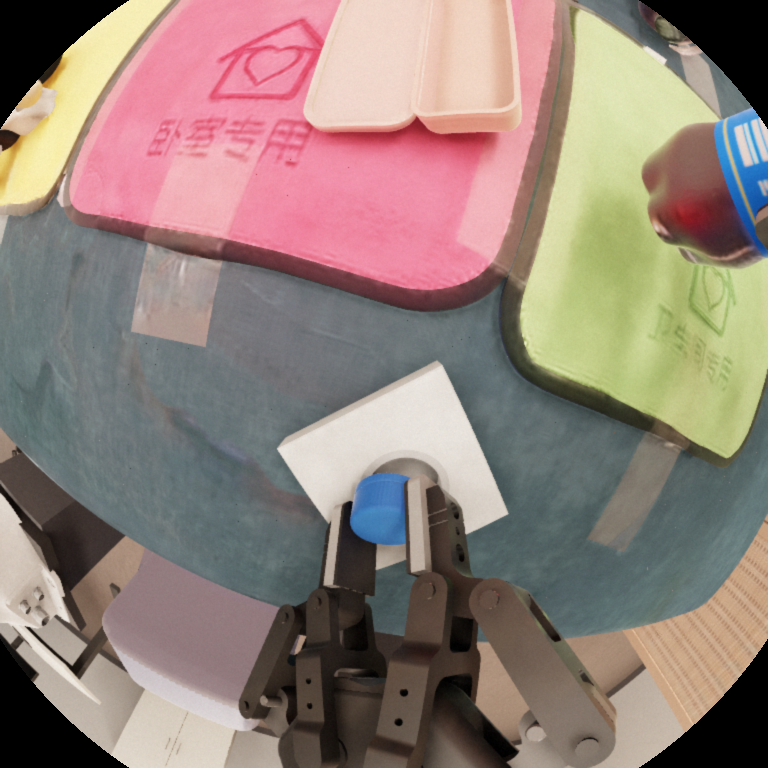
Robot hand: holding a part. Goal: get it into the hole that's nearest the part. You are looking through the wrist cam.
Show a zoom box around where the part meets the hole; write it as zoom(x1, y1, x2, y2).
zoom(290, 390, 500, 600)
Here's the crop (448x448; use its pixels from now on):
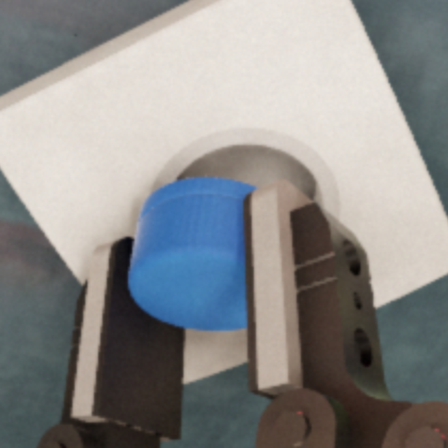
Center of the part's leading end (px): (215, 224)
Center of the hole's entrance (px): (244, 214)
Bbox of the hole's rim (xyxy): [165, 144, 323, 277]
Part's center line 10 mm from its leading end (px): (210, 265)
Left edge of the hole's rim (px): (165, 219)
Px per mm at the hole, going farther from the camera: 4.0
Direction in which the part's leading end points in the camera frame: [0.11, -0.54, 0.83]
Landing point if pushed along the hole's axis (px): (215, 205)
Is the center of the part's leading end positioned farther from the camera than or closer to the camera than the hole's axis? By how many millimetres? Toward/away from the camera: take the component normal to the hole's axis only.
2.8 mm closer
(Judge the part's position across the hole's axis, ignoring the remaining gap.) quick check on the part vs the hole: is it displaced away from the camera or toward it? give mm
toward the camera, 2.8 mm
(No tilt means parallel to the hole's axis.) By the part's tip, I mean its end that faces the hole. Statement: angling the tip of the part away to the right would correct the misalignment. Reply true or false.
false
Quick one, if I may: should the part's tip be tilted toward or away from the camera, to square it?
Away
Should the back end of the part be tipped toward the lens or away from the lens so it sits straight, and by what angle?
Toward the lens, 21°
